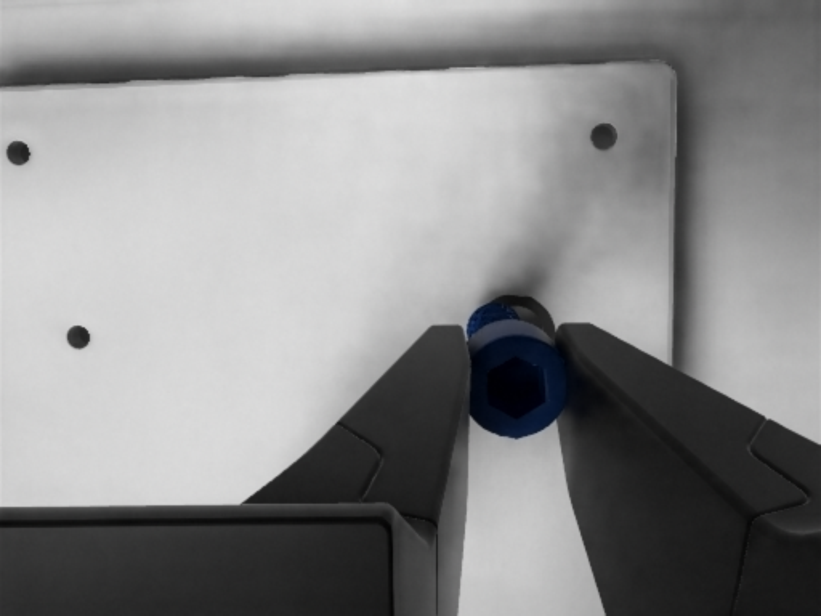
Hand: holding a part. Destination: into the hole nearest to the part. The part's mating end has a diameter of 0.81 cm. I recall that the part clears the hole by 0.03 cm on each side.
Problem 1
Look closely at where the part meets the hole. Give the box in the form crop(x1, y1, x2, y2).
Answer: crop(410, 220, 580, 390)
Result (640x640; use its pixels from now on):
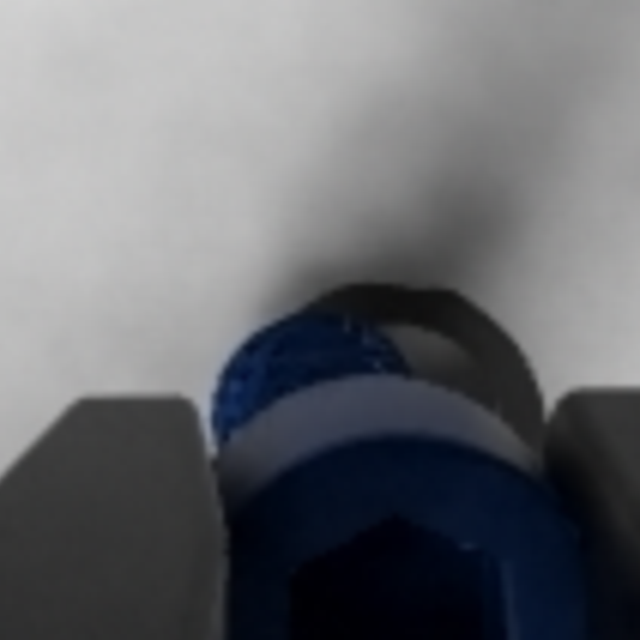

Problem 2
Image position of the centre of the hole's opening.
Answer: [391, 432]

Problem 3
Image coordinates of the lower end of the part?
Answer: [314, 410]

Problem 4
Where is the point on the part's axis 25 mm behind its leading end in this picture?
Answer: [386, 603]

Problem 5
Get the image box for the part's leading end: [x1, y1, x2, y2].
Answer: [208, 307, 420, 512]

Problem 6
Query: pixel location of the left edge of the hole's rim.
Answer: [281, 430]

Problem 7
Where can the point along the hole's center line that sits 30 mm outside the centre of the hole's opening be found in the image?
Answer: [398, 585]

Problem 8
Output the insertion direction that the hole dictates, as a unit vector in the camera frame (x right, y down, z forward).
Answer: [0.11, -0.13, 0.99]

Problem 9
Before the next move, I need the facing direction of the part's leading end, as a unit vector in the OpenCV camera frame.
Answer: [0.00, -0.22, 0.97]

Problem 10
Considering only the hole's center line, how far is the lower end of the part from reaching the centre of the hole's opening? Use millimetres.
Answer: Hard to tell from nearly end-on: about 0 to 9 mm. A look from the side would help.

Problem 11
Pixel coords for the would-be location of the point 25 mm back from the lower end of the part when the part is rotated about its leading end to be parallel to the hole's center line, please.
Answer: [301, 530]

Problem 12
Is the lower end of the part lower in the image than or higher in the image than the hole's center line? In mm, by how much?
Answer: higher, 1.4 mm

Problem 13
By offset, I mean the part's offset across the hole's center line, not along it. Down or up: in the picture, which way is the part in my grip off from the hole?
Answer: up

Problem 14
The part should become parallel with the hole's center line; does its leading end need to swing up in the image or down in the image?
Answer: down

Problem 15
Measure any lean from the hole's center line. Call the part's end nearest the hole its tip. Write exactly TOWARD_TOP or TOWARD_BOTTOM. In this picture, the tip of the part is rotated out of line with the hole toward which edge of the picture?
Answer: TOWARD_TOP
